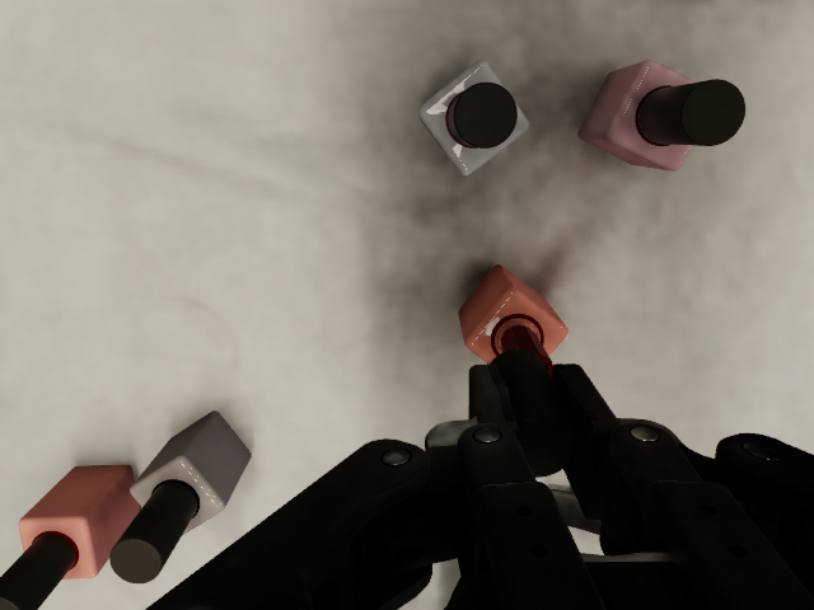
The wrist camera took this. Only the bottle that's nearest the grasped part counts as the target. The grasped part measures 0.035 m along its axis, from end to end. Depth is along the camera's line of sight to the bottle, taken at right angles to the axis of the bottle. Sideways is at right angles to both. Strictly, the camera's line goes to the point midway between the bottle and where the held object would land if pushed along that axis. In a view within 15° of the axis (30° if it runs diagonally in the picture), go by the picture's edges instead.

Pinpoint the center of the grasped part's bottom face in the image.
(515, 376)
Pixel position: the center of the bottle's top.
(533, 372)
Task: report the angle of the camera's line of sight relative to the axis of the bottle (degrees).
22.6°
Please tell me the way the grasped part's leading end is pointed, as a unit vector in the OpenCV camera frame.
[0.00, -0.37, 0.93]
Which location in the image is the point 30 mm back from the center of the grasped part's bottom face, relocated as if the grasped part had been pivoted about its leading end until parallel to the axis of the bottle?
(534, 422)
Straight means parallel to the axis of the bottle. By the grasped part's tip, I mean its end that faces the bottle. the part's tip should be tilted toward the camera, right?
no
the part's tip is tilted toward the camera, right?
yes
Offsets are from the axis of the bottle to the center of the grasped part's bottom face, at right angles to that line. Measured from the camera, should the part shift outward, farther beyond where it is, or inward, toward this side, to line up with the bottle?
Outward
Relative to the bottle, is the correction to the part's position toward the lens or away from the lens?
Away from the lens
